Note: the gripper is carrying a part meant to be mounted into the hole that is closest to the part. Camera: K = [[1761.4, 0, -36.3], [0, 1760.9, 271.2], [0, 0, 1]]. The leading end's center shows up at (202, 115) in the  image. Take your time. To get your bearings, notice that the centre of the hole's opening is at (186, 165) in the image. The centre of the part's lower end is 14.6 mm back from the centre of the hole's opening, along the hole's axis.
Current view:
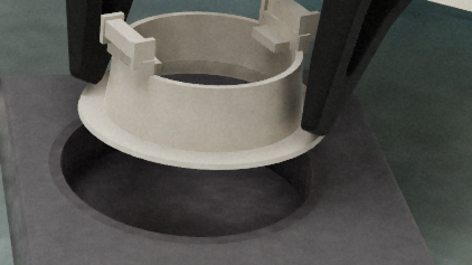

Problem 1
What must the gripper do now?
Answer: Swing the part's rear end 5° towards the camera, pivoting on its leading end. Shift the part 2.6 mm left. Then slide it straight in.

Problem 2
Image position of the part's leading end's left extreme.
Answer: (78, 105)

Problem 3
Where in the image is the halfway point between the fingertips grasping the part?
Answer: (195, 106)

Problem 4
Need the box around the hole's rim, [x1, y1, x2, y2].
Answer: [61, 101, 314, 236]

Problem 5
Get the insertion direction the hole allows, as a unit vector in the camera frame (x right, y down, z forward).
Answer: [-0.01, 0.81, 0.59]

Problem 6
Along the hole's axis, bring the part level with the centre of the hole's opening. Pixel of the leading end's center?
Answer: (197, 164)
